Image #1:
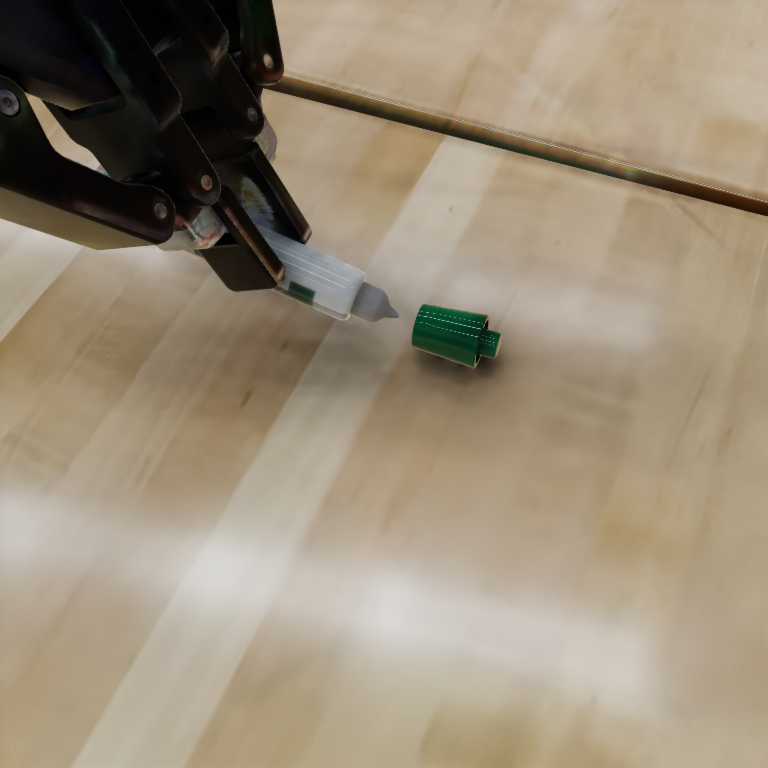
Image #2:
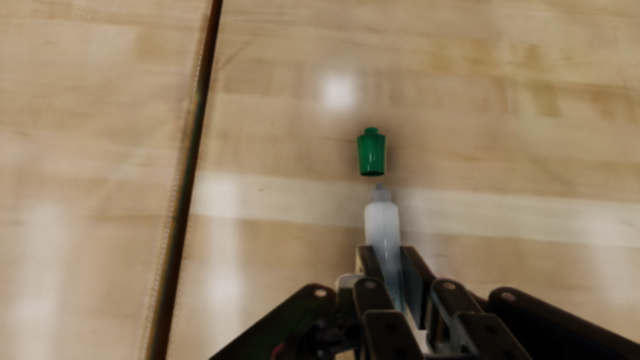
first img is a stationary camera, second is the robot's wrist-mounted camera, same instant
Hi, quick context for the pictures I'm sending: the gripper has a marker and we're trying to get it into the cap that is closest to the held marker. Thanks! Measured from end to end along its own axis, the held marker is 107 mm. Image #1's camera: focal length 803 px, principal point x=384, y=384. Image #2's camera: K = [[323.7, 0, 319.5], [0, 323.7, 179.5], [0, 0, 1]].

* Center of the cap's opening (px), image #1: x=418, y=325
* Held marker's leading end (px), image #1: x=398, y=316
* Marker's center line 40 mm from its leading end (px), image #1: x=286, y=266
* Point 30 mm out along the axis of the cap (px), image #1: x=334, y=303
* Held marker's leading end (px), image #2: x=378, y=181
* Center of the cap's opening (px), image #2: x=372, y=173
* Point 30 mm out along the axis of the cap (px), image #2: x=373, y=225
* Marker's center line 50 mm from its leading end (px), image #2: x=385, y=272
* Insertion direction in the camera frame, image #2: [0.01, -0.98, 0.21]
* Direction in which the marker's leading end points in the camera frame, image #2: [0.02, -0.89, 0.45]
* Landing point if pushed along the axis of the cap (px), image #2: x=378, y=171
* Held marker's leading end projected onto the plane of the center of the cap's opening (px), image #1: x=415, y=321
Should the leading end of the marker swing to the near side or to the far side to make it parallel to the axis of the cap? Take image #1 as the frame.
Near side
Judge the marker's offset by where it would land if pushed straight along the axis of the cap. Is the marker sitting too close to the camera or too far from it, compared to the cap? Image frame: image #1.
Too close
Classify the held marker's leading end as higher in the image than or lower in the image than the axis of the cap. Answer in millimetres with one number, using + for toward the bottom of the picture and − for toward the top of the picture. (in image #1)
-1.1
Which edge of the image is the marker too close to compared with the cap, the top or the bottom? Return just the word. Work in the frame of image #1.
top
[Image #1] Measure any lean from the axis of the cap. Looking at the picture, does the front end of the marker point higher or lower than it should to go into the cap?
lower
